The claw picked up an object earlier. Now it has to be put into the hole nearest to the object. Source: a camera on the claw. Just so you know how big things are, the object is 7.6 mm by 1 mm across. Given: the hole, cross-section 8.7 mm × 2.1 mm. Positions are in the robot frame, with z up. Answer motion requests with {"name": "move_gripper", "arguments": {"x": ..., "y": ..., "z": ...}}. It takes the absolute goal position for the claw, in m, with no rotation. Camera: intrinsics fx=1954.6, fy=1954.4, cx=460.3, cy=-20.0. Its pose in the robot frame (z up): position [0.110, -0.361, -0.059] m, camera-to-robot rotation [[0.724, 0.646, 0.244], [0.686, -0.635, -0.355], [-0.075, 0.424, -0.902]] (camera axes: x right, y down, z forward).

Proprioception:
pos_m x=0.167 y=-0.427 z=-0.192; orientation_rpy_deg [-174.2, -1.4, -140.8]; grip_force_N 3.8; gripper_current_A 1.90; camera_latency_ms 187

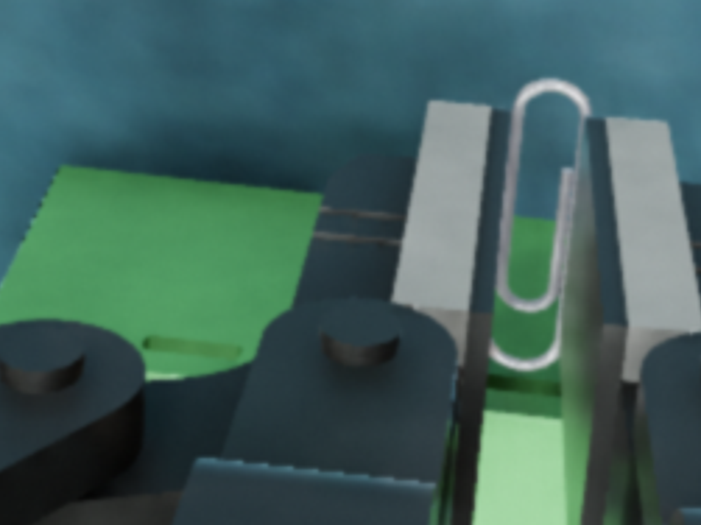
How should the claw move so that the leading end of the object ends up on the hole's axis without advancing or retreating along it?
{"name": "move_gripper", "arguments": {"x": 0.167, "y": -0.427, "z": -0.192}}
